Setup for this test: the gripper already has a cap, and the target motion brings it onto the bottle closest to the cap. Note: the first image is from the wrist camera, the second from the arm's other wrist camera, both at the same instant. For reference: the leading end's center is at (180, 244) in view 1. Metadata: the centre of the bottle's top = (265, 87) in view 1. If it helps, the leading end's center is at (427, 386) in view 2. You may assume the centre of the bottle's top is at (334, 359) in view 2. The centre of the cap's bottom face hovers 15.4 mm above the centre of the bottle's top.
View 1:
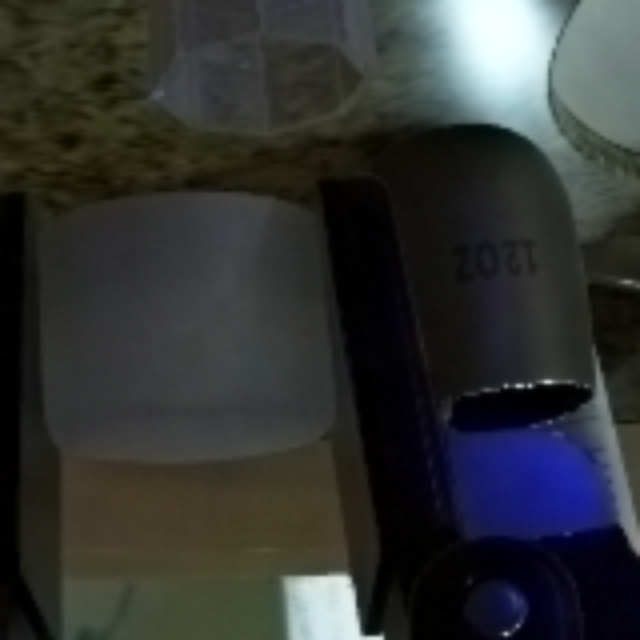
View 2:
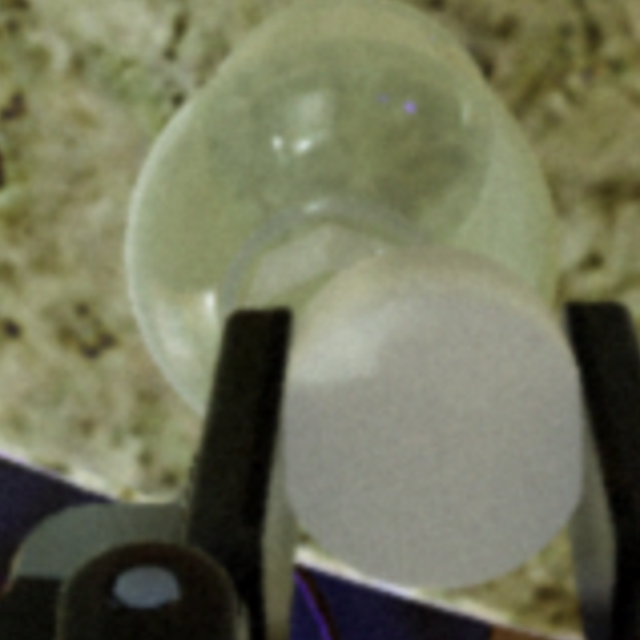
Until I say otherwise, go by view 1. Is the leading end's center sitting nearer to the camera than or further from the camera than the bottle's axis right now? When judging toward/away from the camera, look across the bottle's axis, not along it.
Further
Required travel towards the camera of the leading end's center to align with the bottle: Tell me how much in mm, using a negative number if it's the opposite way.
1.9
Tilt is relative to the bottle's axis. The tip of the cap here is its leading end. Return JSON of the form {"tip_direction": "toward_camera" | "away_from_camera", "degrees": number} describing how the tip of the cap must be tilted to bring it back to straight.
{"tip_direction": "away_from_camera", "degrees": 1.7}
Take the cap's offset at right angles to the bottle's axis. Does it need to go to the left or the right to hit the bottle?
right
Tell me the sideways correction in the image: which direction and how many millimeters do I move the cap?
Right, 9.3 mm
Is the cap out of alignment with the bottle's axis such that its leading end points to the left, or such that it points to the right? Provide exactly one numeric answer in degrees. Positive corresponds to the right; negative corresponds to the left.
0.3
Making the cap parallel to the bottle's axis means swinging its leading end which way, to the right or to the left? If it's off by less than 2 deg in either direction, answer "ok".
ok
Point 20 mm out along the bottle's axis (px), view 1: (283, 274)
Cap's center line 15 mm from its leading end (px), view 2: (434, 436)
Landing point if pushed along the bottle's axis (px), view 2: (421, 339)
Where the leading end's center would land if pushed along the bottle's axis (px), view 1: (173, 103)
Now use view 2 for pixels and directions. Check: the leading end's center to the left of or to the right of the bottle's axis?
Right
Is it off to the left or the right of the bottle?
right
